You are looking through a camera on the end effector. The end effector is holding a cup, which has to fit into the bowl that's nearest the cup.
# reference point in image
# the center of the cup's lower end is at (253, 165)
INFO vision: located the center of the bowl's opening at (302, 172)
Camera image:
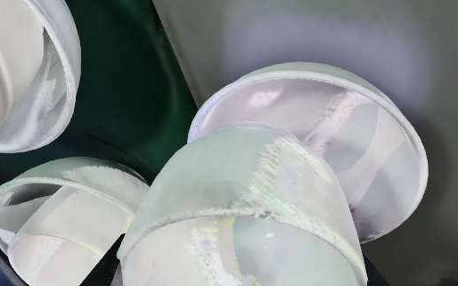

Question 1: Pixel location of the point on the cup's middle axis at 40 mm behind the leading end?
(243, 262)

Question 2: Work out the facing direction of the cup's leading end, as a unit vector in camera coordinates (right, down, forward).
[0.05, -0.62, 0.78]

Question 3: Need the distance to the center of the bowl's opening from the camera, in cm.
18.8 cm

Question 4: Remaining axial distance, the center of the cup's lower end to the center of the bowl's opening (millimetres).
5.7 mm

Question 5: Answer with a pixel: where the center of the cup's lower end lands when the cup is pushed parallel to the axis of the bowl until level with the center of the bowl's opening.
(256, 154)

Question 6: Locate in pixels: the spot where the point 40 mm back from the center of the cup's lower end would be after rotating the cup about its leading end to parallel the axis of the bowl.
(224, 259)

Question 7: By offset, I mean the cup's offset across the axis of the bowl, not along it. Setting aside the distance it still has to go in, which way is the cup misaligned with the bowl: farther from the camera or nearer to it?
Nearer

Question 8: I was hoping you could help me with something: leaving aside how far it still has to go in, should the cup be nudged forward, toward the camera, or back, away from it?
back

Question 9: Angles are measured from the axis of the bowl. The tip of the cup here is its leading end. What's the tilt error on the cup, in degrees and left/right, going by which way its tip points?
8.0° left

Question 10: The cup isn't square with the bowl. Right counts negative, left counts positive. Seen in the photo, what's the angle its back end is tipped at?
-8.0°
